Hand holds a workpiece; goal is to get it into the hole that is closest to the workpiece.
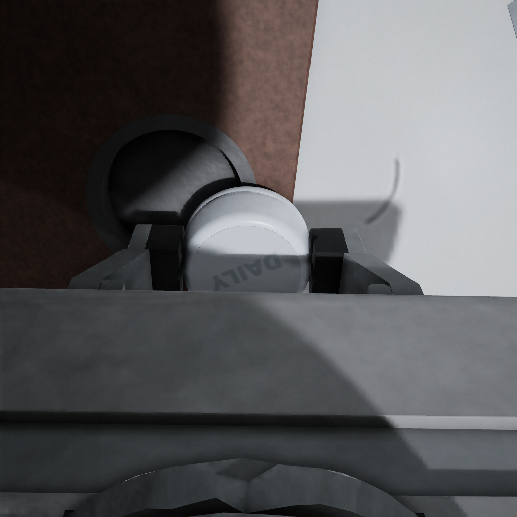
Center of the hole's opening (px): [172, 201]
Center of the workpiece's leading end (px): [247, 242]
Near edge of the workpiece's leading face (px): [256, 186]
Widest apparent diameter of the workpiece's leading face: 124 px
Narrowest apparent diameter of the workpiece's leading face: 108 px
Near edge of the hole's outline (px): [179, 130]
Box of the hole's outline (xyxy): [100, 129, 243, 265]
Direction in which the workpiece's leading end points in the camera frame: [-0.01, -0.52, 0.86]
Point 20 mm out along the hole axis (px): [165, 222]
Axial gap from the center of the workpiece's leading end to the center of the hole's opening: 0.54 cm
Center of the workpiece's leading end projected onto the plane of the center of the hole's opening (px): [246, 236]
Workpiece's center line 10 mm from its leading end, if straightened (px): [247, 255]

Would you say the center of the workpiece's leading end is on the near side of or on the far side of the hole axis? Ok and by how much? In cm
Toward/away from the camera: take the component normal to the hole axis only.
0.90 cm to the far side

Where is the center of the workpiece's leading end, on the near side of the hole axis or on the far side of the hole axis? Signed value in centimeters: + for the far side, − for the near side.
0.90

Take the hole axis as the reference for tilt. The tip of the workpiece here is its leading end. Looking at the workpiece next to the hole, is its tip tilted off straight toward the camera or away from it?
Its tip is tilted off toward the camera.

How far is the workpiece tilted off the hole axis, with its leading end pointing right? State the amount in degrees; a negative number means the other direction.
0
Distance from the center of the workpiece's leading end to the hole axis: 2.68 cm
